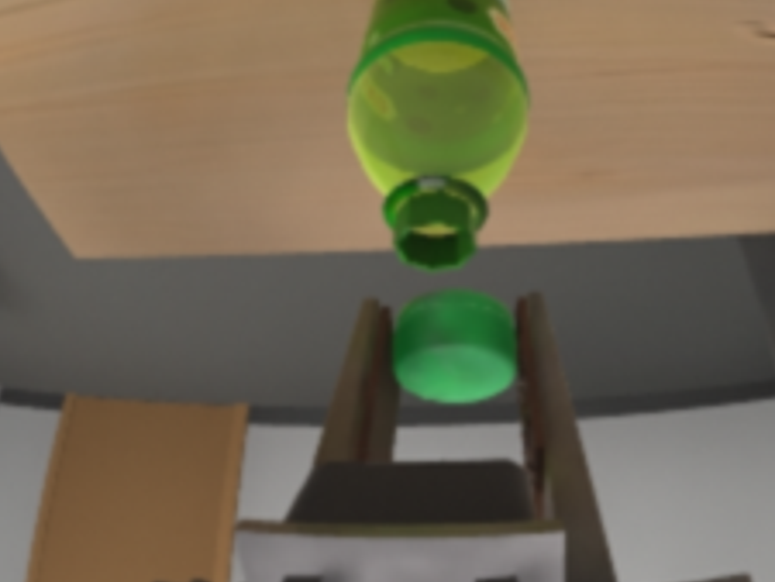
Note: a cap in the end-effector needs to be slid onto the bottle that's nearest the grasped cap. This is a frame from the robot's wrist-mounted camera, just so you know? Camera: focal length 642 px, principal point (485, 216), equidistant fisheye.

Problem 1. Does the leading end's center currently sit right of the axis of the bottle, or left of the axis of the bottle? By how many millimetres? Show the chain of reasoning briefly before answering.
Leading end at (455, 324), bottle at (435, 247)
Gap along the axis ≈ 32.1 mm
Pushed straight on, it lands at (454, 224)
Its miss has a component of 18.8 px right
Scale that way ≈ 3.49 px/mm
Offset = 18.8 / 3.49 = 5.4 mm
So: 5.4 mm right
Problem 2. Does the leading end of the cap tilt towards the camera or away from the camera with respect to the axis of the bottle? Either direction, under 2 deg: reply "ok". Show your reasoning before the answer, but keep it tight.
If it were straight, the cap would be seen about 60° from end-on
It's seen about 56° from end-on
Its back end leans 60 - 56 = 4° towards the camera, so its leading end points away from the camera
So: Away
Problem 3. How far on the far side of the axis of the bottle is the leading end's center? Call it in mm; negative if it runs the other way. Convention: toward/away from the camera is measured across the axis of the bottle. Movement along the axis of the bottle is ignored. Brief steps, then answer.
Leading end at (455, 324), bottle at (435, 247)
Gap along the axis ≈ 32.1 mm
Pushed straight on, it lands at (454, 224)
Its miss has a component of 22.9 px towards the camera
Scale that way ≈ 2.17 px/mm
Offset = 22.9 / 2.17 = 10.6 mm
So: -10.6
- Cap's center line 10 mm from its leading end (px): (455, 358)
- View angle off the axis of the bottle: 53 deg
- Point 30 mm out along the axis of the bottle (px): (434, 337)
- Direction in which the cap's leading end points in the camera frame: [-0.02, -0.73, 0.69]
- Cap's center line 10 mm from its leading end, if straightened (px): (455, 359)
